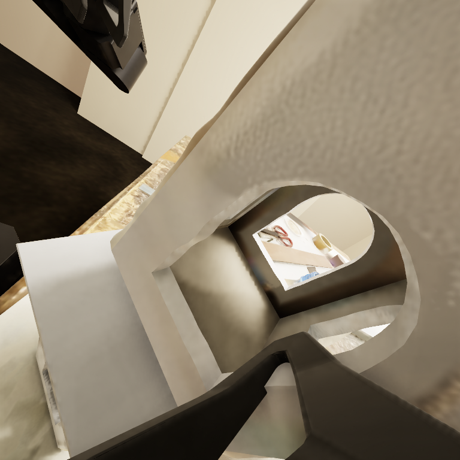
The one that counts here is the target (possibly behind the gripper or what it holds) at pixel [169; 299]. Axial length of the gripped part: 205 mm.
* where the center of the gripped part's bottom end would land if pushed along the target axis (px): (199, 306)
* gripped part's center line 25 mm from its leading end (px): (247, 278)

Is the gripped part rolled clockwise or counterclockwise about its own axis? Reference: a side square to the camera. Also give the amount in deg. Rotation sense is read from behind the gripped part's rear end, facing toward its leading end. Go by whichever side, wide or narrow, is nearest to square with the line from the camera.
counterclockwise, 6°
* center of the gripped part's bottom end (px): (218, 292)

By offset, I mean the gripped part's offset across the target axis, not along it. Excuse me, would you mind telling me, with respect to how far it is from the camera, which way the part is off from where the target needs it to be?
Too far from the camera

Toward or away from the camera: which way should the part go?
Toward the camera

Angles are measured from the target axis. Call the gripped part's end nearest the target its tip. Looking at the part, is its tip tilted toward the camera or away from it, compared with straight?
toward

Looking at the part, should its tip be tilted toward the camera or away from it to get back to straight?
away
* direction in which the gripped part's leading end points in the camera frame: [-0.70, 0.50, 0.51]

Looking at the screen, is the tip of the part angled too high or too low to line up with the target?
Too high

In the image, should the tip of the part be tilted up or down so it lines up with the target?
down

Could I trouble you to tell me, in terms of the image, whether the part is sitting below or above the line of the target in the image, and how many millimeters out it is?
Below, 16.9 mm
